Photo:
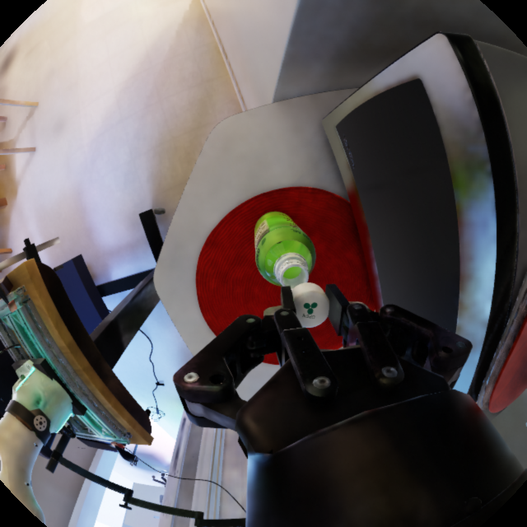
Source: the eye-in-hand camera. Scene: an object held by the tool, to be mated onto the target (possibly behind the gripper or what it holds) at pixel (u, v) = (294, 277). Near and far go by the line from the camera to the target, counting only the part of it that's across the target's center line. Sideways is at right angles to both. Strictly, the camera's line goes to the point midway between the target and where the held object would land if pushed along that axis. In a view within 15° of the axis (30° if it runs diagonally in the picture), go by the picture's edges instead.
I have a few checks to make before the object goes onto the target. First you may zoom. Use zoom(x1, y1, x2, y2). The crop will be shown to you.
zoom(250, 230, 350, 330)
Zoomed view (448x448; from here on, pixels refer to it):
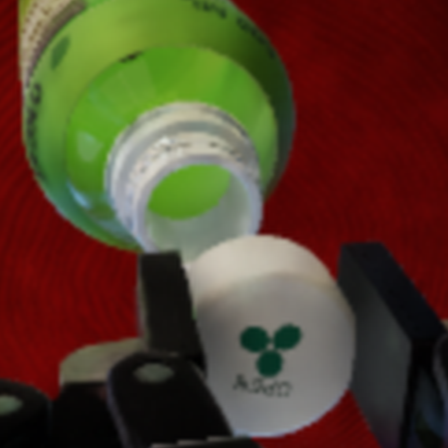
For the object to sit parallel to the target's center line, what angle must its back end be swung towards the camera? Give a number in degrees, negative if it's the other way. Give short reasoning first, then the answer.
If it were straight, the object would be seen about 31° from end-on
It's seen about 26° from end-on
Its back end leans 31 - 26 = 5° towards the camera, so its leading end points away from the camera
=> -5
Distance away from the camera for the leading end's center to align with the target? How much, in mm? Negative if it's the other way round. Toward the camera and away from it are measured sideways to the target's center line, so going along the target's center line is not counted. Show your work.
Leading end at (252, 315), target at (199, 214)
Gap along the axis ≈ 27.2 mm
Pushed straight on, it lands at (223, 249)
Its miss has a component of 41.6 px away from the camera
Scale that way ≈ 4.64 px/mm
Offset = 41.6 / 4.64 = 9.0 mm
=> -9.0
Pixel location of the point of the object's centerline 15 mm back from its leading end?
(267, 352)
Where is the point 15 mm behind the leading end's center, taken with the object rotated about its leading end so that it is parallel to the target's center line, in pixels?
(271, 359)
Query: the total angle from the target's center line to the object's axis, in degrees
6 deg
